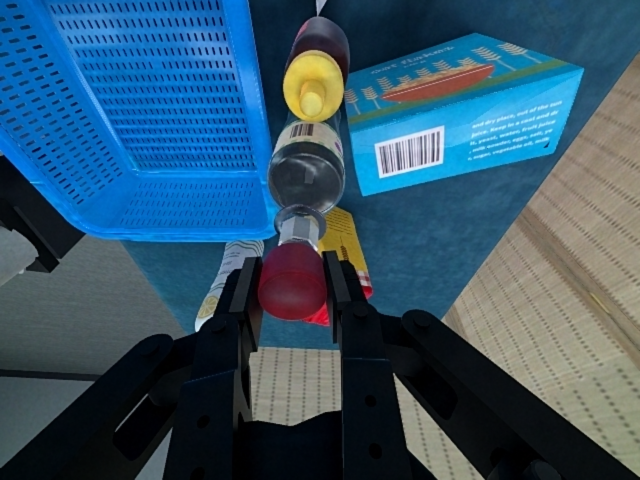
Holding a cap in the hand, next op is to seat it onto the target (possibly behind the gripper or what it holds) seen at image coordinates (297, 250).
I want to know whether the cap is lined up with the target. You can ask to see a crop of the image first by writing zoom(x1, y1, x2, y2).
zoom(240, 140, 400, 300)
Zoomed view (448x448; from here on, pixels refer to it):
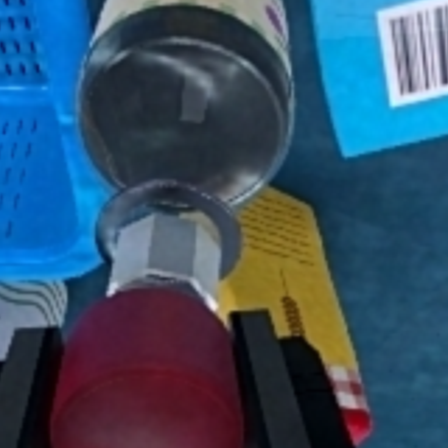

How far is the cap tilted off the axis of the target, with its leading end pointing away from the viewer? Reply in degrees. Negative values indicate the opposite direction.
14

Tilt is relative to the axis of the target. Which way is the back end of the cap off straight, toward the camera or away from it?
Toward the camera, by 14°.

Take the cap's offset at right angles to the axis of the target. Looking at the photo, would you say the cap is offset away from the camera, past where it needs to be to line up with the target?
No

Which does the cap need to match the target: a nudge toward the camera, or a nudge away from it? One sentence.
It needs a nudge away from the camera.

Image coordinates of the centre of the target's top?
[160, 310]

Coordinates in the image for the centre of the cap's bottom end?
[149, 359]

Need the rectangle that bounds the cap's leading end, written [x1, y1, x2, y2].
[63, 287, 233, 422]

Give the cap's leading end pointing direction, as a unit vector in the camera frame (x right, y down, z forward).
[-0.07, -0.51, 0.86]

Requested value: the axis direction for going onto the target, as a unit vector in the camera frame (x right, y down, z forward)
[0.03, -0.70, 0.71]

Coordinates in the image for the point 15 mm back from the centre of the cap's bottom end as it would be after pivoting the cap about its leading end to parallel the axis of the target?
[140, 432]

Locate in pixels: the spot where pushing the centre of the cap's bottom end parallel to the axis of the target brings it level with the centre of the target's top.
[161, 269]

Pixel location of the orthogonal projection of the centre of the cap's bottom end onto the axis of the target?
[149, 399]
